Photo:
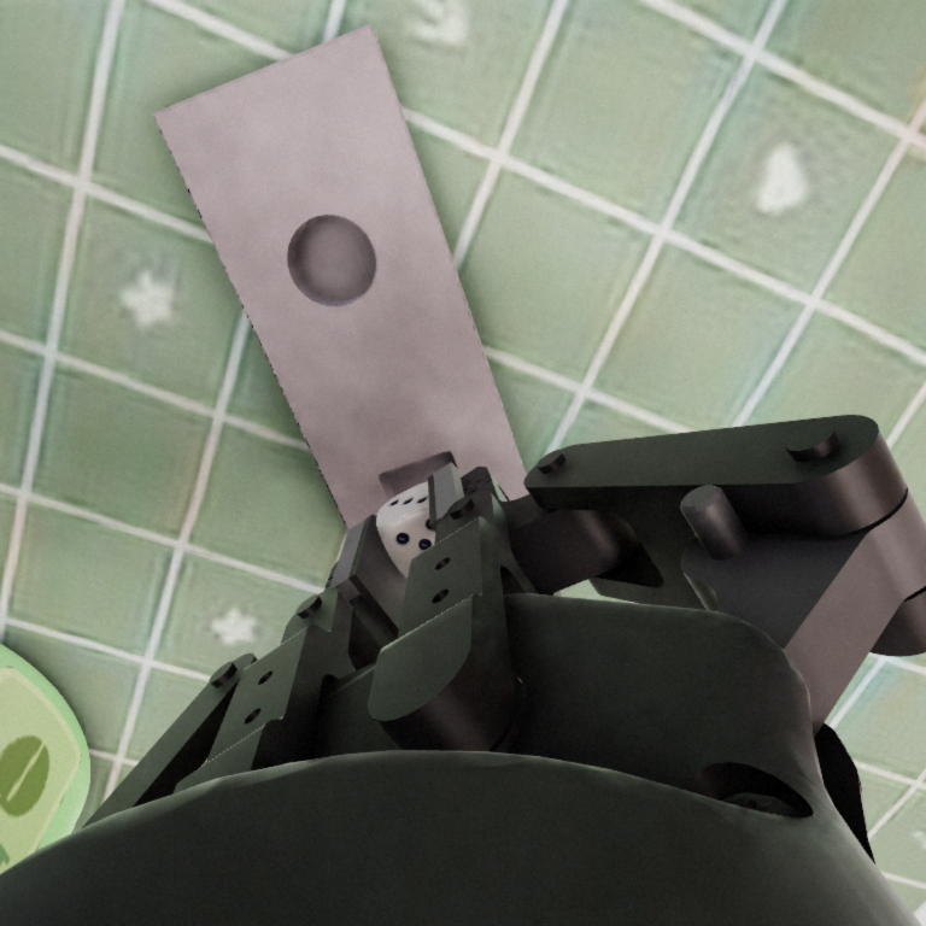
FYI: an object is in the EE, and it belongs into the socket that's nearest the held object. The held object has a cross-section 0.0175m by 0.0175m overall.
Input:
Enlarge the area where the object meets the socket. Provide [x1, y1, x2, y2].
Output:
[340, 390, 540, 590]
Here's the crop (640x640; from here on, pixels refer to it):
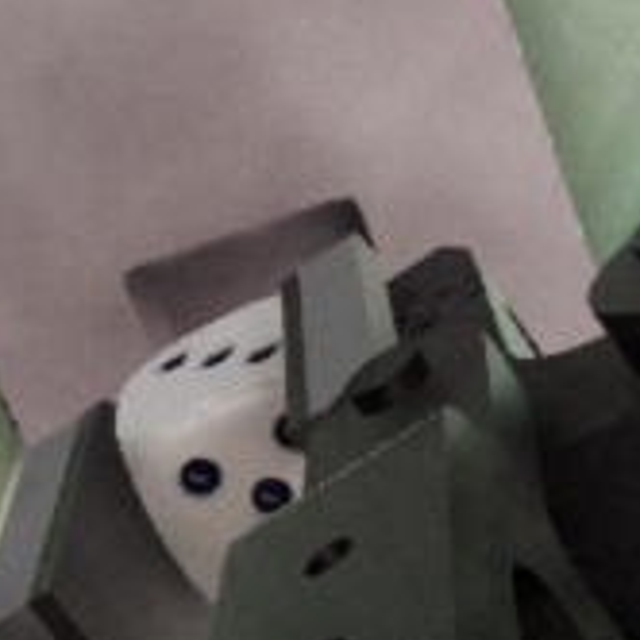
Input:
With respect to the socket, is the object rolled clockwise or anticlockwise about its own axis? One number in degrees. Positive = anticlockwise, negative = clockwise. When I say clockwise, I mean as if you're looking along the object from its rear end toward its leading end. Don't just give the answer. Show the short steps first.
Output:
Across its leading end, its midline runs from (169, 455) to (362, 359)
Matched to the socket, that would run from (163, 444) to (367, 370)
So it's rolled about 7° anticlockwise
Answer: +7
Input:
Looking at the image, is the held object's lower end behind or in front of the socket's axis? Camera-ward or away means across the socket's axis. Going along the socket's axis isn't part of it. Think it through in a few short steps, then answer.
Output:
Leading end at (265, 407), socket at (279, 340)
Gap along the axis ≈ 22.3 mm
Pushed straight in, it lands at (272, 296)
Its miss has a component of 42.9 px toward the viewer
Scale that way ≈ 10.09 px/mm
Offset = 42.9 / 10.09 = 4.3 mm
Answer: in front
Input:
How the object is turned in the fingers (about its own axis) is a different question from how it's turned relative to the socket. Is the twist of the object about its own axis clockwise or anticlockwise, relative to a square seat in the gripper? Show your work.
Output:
Across its leading end, its midline runs from (169, 455) to (362, 359)
Square in the fingers, that would run from (176, 465) to (355, 348)
So it's rolled about 7° clockwise
Answer: clockwise
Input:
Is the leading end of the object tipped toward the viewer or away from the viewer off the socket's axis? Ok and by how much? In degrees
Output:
5 degrees away
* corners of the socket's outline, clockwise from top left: (118, 272), (354, 192), (435, 405), (208, 479)
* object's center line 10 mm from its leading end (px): (268, 457)
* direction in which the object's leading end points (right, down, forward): [-0.08, -0.30, 0.95]
